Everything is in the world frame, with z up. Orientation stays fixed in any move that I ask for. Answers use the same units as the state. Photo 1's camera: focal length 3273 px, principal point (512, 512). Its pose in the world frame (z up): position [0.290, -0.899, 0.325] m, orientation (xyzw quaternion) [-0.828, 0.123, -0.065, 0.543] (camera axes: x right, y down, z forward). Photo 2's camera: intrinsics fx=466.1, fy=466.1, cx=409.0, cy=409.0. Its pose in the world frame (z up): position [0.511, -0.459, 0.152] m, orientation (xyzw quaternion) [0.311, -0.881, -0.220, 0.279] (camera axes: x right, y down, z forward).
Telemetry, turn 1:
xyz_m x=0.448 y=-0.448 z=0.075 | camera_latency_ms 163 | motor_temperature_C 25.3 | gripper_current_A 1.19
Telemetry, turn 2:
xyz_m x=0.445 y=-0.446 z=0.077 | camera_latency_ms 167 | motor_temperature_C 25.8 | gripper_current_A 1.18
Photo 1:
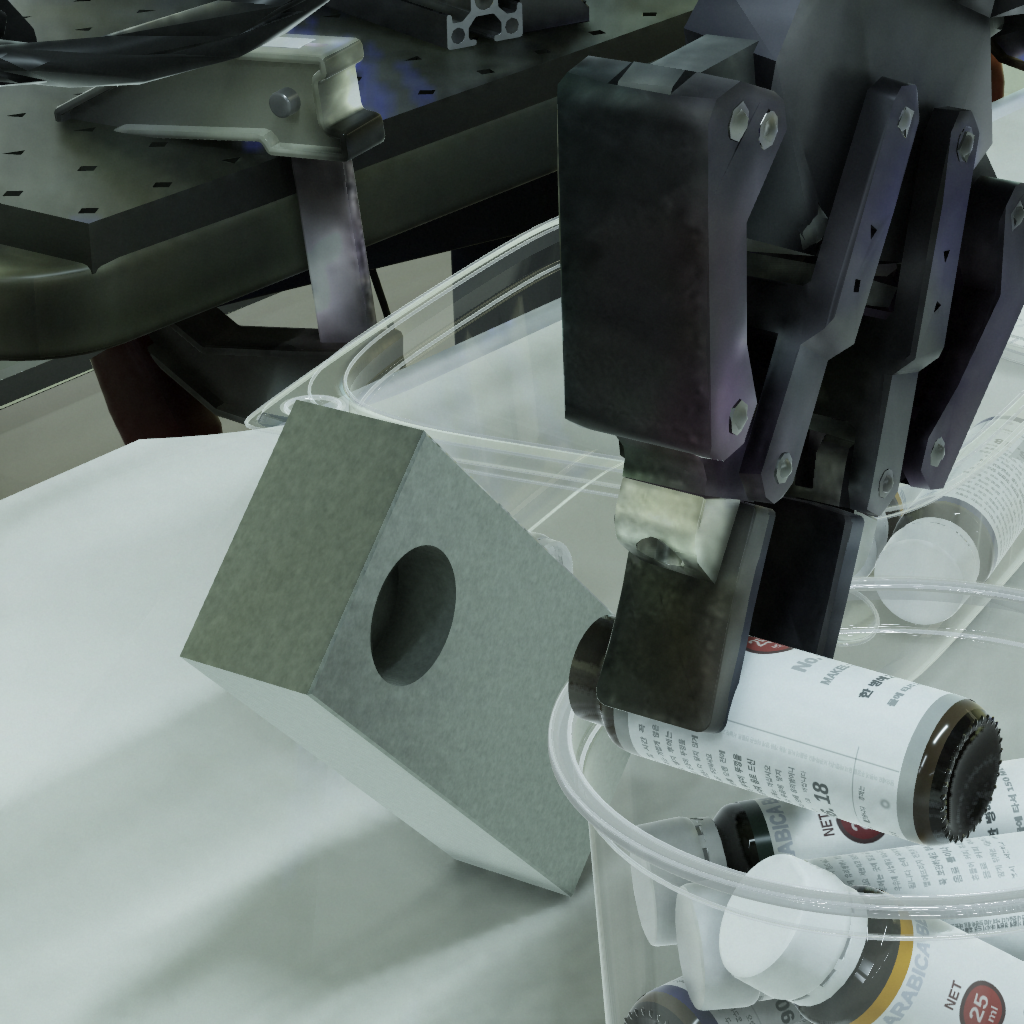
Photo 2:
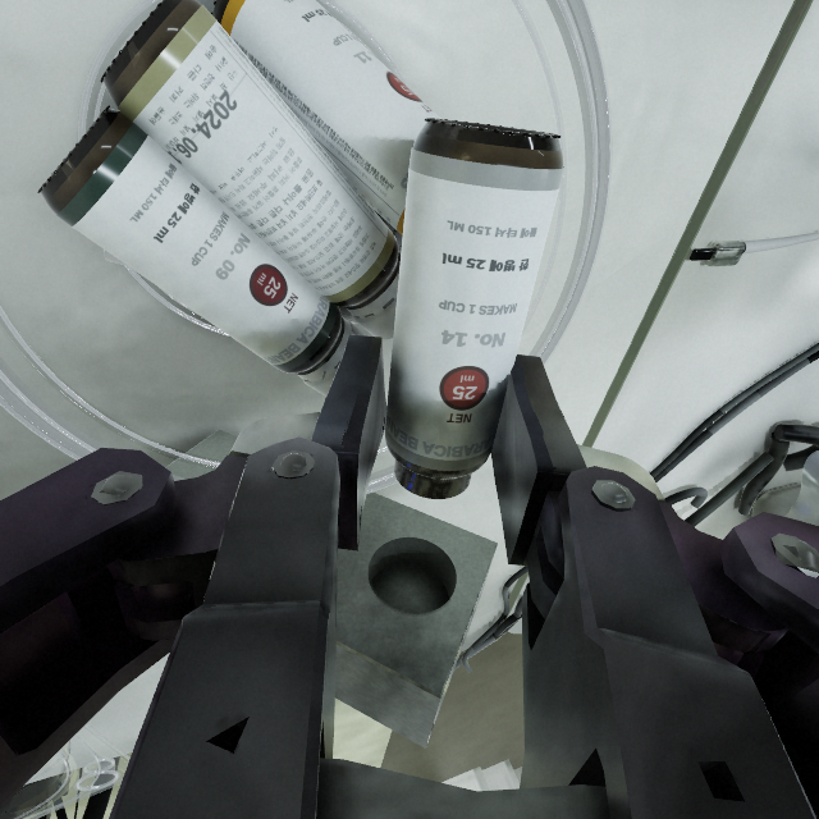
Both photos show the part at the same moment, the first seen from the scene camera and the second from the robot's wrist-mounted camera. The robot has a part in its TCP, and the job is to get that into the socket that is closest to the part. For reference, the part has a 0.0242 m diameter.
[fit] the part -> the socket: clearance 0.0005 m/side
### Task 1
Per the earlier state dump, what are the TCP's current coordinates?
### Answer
x=0.445 y=-0.446 z=0.077
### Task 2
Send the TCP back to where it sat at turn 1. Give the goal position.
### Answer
x=0.448 y=-0.448 z=0.075
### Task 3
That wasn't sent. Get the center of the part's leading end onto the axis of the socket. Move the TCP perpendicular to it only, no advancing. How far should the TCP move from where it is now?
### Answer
x=0.000 y=0.000 z=0.000
